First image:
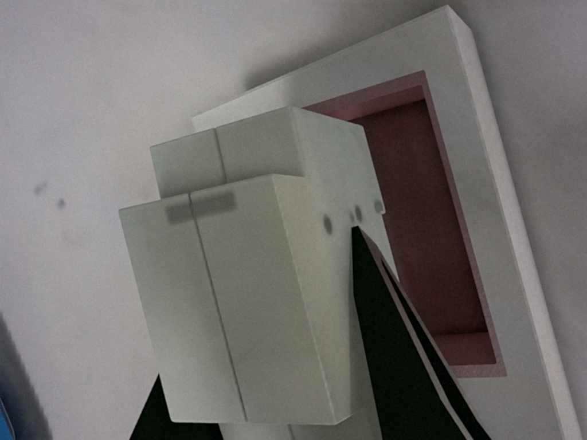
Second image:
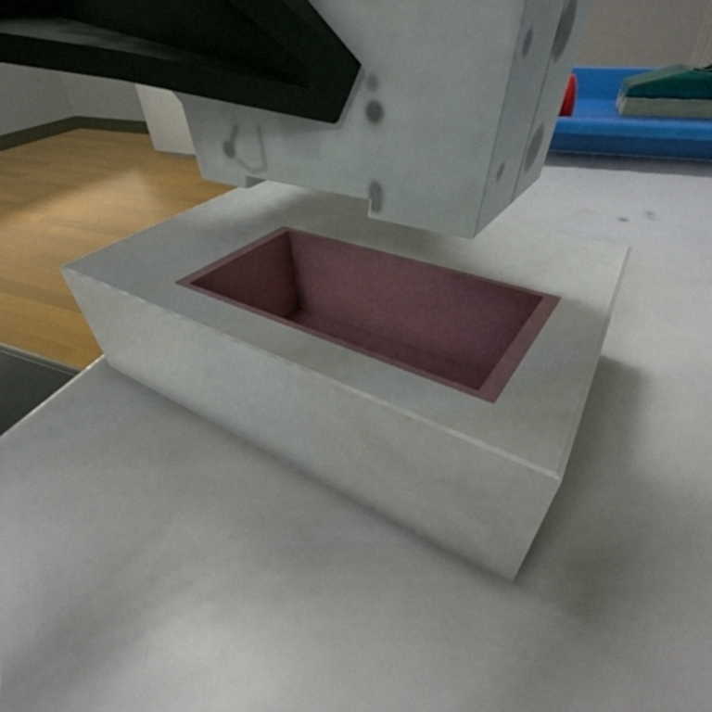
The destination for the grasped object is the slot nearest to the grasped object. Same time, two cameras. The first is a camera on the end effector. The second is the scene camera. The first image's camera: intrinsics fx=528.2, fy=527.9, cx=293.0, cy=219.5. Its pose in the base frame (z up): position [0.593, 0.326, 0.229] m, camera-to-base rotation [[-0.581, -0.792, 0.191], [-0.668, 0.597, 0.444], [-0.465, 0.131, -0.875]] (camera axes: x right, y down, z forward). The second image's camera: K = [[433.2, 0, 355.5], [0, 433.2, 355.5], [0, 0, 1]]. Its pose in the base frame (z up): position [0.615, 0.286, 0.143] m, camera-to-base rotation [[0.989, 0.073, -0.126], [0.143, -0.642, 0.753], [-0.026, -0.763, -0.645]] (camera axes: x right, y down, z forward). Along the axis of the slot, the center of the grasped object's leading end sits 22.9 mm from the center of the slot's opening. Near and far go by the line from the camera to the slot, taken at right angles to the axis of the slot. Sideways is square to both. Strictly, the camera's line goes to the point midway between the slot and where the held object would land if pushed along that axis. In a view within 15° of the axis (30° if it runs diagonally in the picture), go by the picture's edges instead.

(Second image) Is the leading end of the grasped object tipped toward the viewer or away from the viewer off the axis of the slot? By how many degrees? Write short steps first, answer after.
Leading end at (362, 181)
20 mm back along its center line: (358, 76)
If it were straight, that would be at (360, 76)
The difference has a component of 0.3 px toward the viewer
At about 0.79 px/mm, that's 0.3 / 0.79 = 0.4 mm
Its back end leans asin(0.4 / 20) = 1° that way, so its leading end points away from the viewer
Answer: Away, 1°
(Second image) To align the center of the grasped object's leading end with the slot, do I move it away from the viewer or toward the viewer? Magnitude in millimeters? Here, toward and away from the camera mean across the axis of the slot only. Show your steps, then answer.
The second image: leading end at (362, 181), slot at (358, 289)
The first image: leading end at (336, 270), slot at (391, 235)
Let g be the gap along the axis, d the offset away from the second image's camera, and s the offset to the right in the second image
s ≈ 1.3 mm
In the second image it looks 24.2 mm out along the axis: 0.85 g + 0.52 d = 24.2
In the first image it looks 16.1 mm out along the axis: 0.34 g + 0.89 d + 0.3 s = 16.1
Solving: g = 23.1 mm, d = 8.8 mm
Answer: Toward, 8.8 mm
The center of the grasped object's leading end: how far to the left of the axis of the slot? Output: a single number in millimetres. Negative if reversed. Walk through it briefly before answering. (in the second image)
Leading end at (362, 181), slot at (358, 289)
Gap along the axis ≈ 22.9 mm
Pushed straight in, it lands at (363, 271)
Its miss has a component of 5.3 px to the right
Scale that way ≈ 3.97 px/mm
Offset = 5.3 / 3.97 = 1.3 mm
Answer: -1.3
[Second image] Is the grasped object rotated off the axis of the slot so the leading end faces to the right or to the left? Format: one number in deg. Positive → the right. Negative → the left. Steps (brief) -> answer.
Leading end at (362, 181)
20 mm back along its center line: (358, 76)
If it were straight, that would be at (360, 76)
The difference has a component of 2.6 px to the left
At about 5.12 px/mm, that's 2.6 / 5.12 = 0.5 mm
Its back end leans asin(0.5 / 20) = 1° that way, so its leading end points to the right
Answer: 1
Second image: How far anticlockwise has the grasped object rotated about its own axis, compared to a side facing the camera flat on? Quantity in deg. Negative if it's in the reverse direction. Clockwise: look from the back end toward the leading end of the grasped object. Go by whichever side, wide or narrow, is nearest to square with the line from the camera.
-33
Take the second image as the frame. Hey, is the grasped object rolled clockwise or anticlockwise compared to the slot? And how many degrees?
0°
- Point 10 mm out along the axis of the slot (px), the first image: (380, 241)
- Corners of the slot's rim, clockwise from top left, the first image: (297, 121), (419, 76), (497, 363), (366, 375)
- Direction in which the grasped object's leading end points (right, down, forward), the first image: [0.44, -0.13, 0.89]
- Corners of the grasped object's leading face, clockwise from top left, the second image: (202, 182), (288, 144), (539, 180), (486, 243)
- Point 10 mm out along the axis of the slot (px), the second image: (357, 252)
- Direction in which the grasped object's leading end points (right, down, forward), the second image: [0.05, 0.75, 0.66]
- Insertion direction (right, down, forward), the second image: [0.03, 0.76, 0.65]
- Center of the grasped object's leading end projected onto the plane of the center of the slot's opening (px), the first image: (367, 253)
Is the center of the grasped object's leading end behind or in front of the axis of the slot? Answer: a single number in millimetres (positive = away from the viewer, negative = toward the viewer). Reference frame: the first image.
8.9
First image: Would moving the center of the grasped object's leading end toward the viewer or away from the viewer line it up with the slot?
Toward
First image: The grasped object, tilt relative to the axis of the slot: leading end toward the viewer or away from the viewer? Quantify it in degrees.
Away, 1°
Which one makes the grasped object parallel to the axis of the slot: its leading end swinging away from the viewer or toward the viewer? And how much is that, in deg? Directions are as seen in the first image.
Toward, 1°
